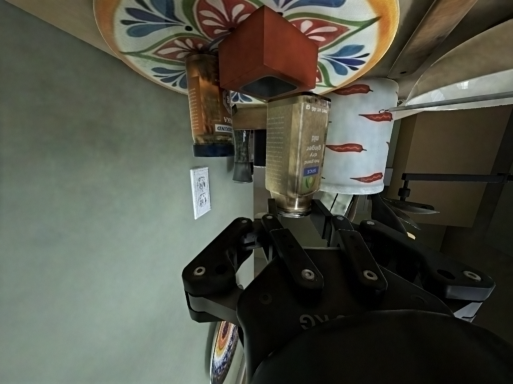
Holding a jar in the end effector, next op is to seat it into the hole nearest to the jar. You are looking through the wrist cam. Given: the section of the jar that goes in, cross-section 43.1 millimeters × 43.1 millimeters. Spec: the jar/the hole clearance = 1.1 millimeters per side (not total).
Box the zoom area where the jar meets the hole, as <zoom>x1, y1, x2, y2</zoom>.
<zoom>140, 0, 450, 310</zoom>
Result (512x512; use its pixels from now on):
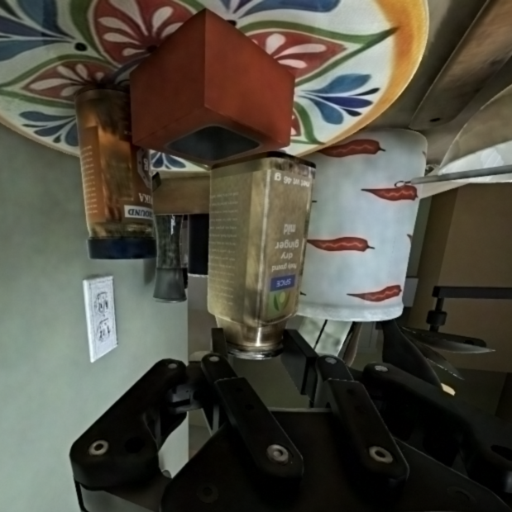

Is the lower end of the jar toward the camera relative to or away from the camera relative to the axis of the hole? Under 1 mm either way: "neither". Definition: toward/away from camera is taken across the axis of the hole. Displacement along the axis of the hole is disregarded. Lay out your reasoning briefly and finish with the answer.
Leading end at [262, 164], hole at [212, 146]
Gap along the axis ≈ 19.0 mm
Pushed straight in, it lands at [265, 123]
Its miss has a component of 20.2 px toward the camera
Scale that way ≈ 0.71 px/mm
Offset = 20.2 / 0.71 = 28.5 mm
Final answer: toward

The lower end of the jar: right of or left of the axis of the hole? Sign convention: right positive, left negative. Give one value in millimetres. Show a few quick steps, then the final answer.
Leading end at [262, 164], hole at [212, 146]
Gap along the axis ≈ 19.0 mm
Pushed straight in, it lands at [265, 123]
Its miss has a component of 51.3 px right
Scale that way ≈ 1.78 px/mm
Offset = 51.3 / 1.78 = 28.8 mm
Final answer: 28.8

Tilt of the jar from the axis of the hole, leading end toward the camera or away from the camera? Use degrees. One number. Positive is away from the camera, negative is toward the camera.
-4

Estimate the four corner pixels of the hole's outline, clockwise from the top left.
[162, 147], [213, 123], [264, 145], [212, 162]

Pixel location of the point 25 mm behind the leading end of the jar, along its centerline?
[258, 214]

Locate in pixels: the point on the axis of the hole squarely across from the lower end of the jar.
[212, 179]
